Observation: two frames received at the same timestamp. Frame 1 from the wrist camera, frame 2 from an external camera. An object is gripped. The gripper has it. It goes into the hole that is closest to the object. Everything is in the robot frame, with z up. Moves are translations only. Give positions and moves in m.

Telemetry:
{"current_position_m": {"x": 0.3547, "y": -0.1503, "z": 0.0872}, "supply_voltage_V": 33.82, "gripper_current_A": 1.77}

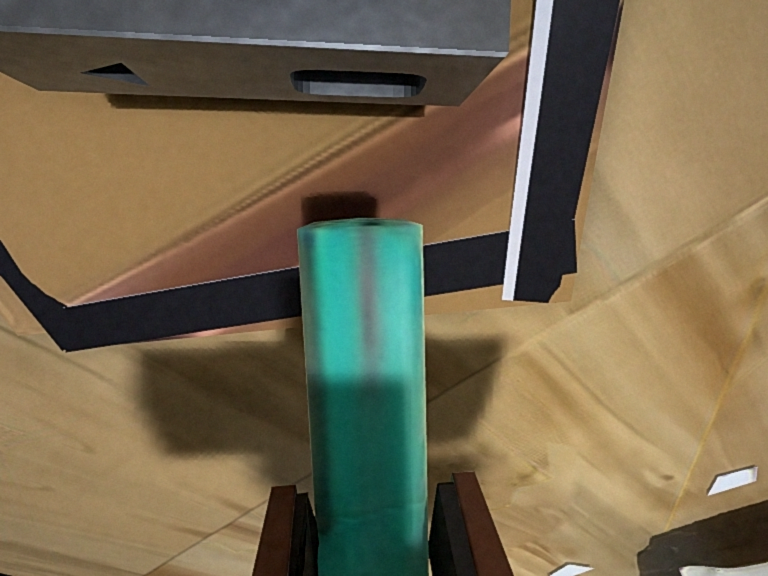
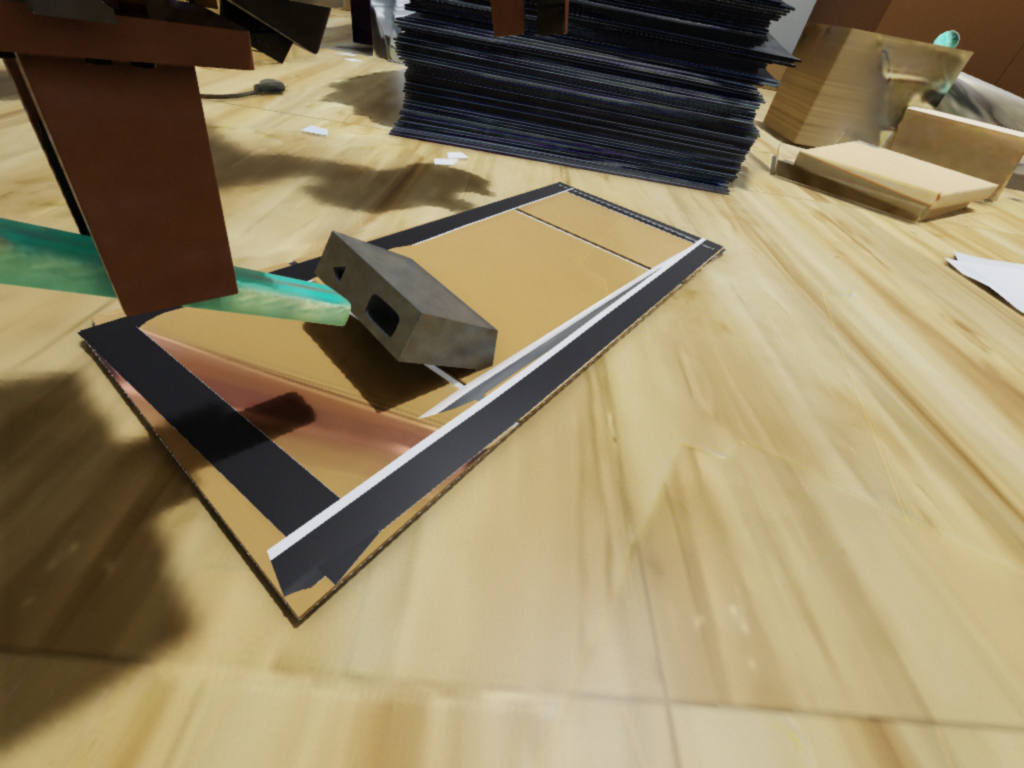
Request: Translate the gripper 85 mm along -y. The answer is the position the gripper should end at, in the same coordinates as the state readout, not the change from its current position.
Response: {"x": 0.3547, "y": -0.2353, "z": 0.0872}
